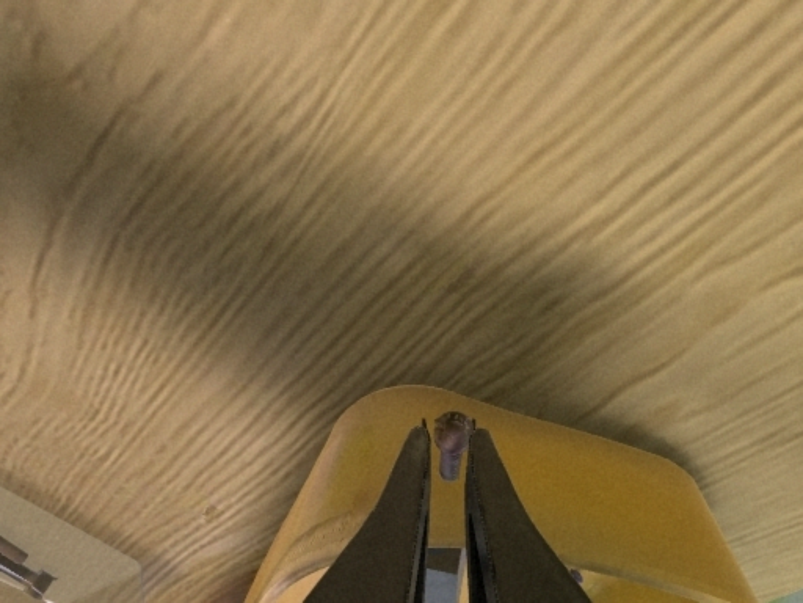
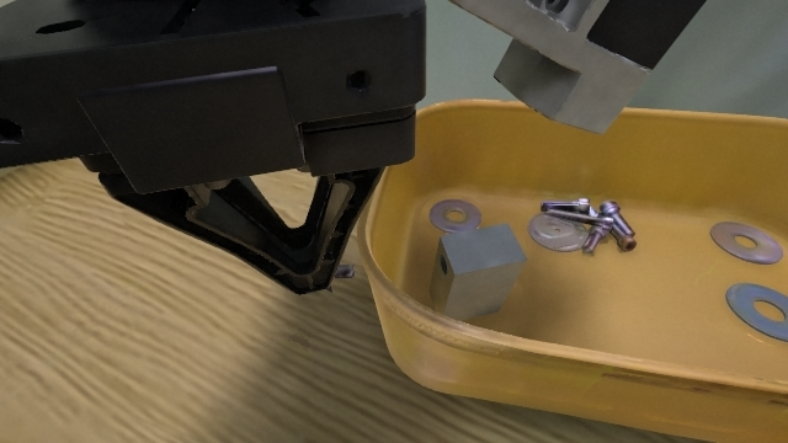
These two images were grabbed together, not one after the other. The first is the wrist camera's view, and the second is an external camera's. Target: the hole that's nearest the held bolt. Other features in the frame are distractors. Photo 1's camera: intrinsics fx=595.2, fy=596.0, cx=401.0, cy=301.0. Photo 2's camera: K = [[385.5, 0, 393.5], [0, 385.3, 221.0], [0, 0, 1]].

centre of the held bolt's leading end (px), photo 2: (354, 271)
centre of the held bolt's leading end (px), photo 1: (449, 474)
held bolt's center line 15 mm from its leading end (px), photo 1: (449, 448)
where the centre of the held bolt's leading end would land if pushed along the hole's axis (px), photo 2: (440, 254)
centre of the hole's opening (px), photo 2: (443, 264)
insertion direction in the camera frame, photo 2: [0.97, -0.17, 0.16]

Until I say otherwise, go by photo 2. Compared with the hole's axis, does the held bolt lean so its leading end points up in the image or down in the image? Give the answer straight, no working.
down
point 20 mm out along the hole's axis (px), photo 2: (396, 274)
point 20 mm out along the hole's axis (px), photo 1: (434, 503)
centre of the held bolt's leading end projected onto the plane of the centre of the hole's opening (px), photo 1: (448, 547)
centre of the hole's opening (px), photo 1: (434, 541)

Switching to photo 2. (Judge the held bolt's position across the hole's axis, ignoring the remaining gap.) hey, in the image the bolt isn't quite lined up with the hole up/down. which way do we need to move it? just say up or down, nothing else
down

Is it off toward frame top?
Yes
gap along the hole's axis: 36.1 mm

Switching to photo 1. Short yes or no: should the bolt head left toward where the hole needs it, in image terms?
Yes
